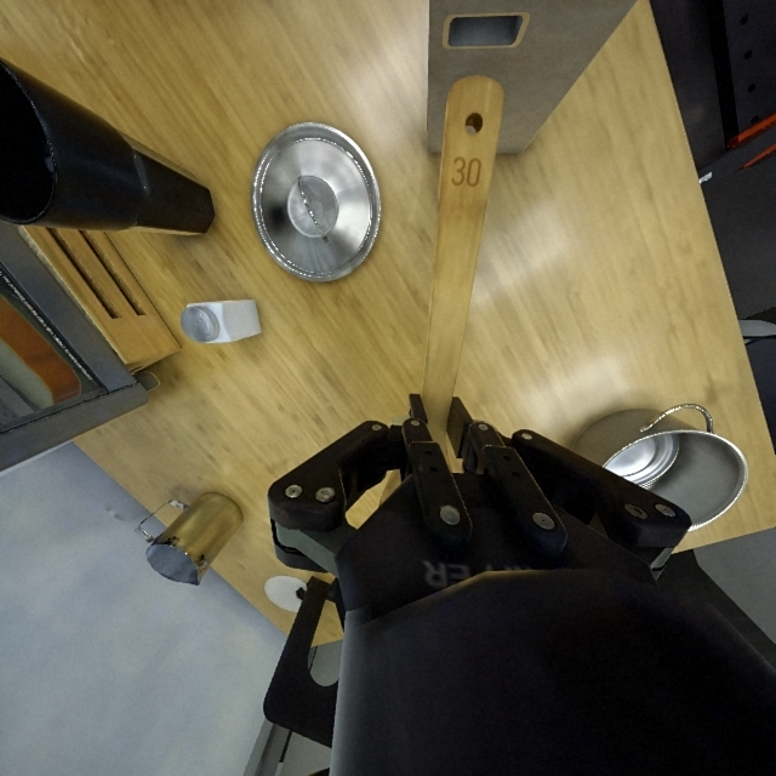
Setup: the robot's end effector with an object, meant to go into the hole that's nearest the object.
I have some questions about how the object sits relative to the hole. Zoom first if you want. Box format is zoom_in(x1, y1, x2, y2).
zoom_in(330, 0, 670, 340)
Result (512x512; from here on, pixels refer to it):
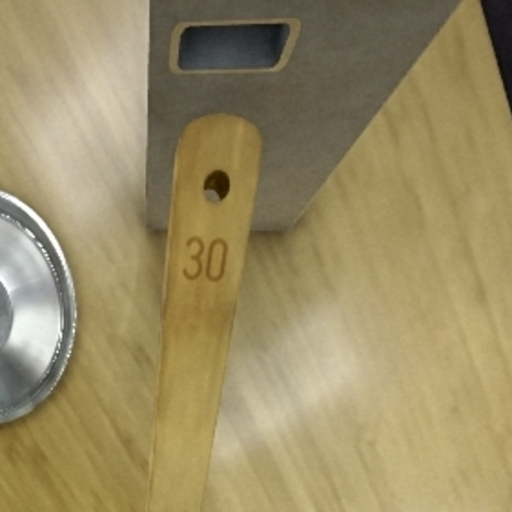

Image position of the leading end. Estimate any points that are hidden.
[221, 122]

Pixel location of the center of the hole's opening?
[231, 48]

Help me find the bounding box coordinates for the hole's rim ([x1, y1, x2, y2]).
[176, 22, 293, 70]

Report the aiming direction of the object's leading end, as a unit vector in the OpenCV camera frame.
[0.07, -0.94, -0.33]

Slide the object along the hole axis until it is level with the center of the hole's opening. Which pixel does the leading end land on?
[231, 43]

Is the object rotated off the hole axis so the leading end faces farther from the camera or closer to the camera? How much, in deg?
Farther, 2 degrees

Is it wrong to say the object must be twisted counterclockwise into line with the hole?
No

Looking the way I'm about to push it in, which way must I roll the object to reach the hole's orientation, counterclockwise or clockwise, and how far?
Counterclockwise, 7°.

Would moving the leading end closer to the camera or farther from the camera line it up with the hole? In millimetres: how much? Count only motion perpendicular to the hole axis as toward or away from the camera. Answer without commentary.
Farther, 1.7 mm

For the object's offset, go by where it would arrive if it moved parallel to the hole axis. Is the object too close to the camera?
Yes.
